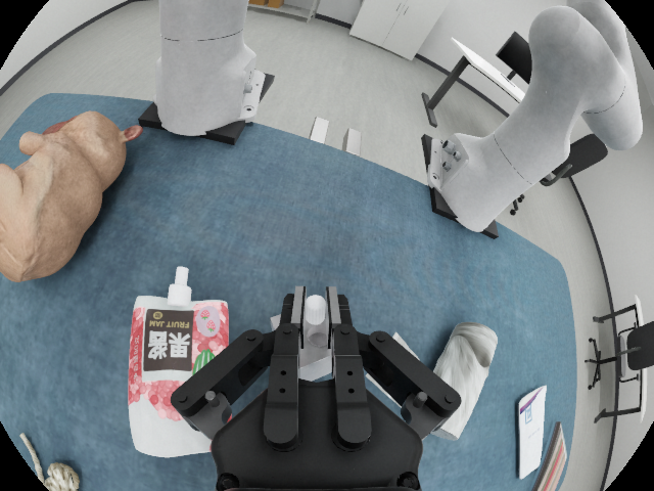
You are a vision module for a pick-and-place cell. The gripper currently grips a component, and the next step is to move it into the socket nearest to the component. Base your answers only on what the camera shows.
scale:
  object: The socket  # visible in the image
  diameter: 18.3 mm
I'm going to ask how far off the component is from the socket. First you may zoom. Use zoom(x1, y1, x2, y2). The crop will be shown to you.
zoom(270, 280, 380, 390)
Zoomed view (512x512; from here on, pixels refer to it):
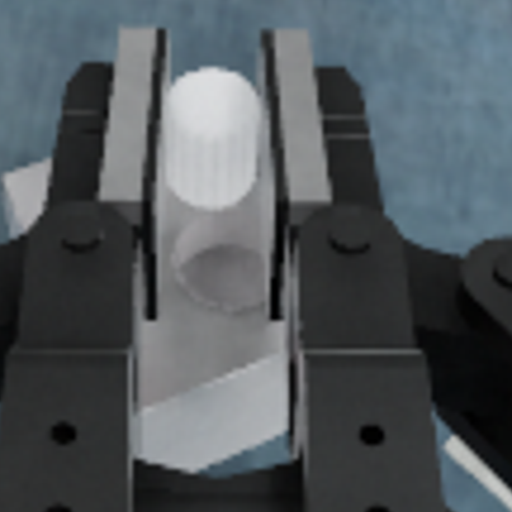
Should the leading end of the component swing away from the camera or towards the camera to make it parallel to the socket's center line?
Away
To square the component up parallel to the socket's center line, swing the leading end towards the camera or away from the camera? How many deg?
Away, 5°
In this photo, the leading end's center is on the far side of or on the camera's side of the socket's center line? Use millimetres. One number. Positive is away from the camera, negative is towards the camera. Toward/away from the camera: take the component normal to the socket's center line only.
6.7
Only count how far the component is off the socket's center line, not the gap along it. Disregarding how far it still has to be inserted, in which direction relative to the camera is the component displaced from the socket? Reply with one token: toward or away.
away
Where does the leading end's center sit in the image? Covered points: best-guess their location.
(210, 177)
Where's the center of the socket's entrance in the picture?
(230, 258)
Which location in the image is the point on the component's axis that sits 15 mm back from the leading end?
(212, 113)
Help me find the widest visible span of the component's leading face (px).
88 px
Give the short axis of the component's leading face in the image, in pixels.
68 px
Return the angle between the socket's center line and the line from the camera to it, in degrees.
30°
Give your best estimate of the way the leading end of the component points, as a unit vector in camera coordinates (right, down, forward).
[-0.05, 0.82, 0.57]
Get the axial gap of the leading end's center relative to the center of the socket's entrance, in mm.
13.0 mm
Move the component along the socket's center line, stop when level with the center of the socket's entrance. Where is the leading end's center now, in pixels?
(209, 222)
